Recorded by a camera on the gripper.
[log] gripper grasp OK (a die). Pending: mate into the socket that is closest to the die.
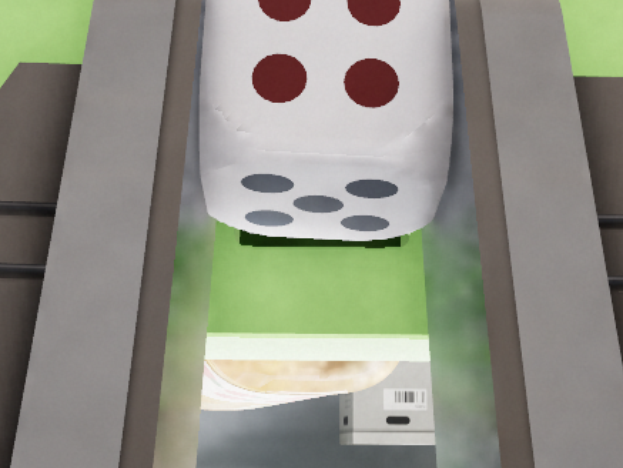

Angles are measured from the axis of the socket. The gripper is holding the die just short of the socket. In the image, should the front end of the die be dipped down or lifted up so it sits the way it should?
up
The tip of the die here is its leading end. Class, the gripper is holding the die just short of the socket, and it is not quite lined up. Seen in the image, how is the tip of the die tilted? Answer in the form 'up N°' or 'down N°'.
down 8°
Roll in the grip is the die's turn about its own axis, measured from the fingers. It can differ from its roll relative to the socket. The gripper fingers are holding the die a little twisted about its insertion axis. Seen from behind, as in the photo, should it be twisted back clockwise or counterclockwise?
Counterclockwise
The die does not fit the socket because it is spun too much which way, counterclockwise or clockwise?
clockwise
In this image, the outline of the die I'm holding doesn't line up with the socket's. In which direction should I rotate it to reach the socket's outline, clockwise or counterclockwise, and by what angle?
Counterclockwise, 2°.
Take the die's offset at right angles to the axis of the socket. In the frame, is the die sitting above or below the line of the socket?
Below
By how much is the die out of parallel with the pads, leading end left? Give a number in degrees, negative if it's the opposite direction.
0
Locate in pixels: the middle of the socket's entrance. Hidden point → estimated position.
x=322, y=164
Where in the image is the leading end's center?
x=320, y=144
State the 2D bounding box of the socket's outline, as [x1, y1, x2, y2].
[233, 84, 410, 247]
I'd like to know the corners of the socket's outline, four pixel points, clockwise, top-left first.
x=237, y=84, x=408, y=86, x=410, y=247, x=233, y=246
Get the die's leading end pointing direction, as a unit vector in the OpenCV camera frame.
[-0.03, 0.38, 0.92]
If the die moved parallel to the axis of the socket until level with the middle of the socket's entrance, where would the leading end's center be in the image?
x=315, y=211
